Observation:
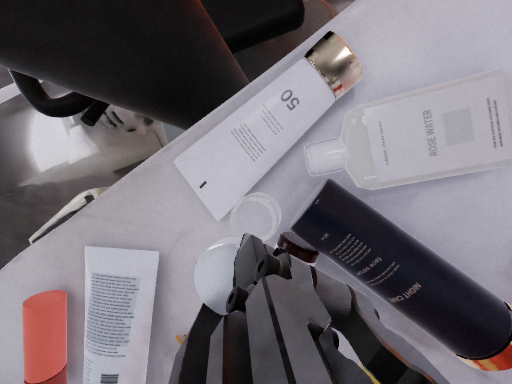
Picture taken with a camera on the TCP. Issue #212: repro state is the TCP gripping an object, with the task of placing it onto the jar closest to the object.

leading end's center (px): (235, 270)
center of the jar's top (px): (251, 221)
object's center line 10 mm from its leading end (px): (229, 278)
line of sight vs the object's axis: 27°
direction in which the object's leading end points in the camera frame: [0.18, -0.04, 0.98]
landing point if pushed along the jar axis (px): (251, 247)

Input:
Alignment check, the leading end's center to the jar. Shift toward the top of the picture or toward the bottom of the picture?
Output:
up

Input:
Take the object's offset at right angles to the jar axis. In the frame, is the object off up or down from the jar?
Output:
down

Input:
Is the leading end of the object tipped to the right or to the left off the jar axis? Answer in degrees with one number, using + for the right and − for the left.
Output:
-2
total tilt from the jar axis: 3°
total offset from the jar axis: 18.0 mm
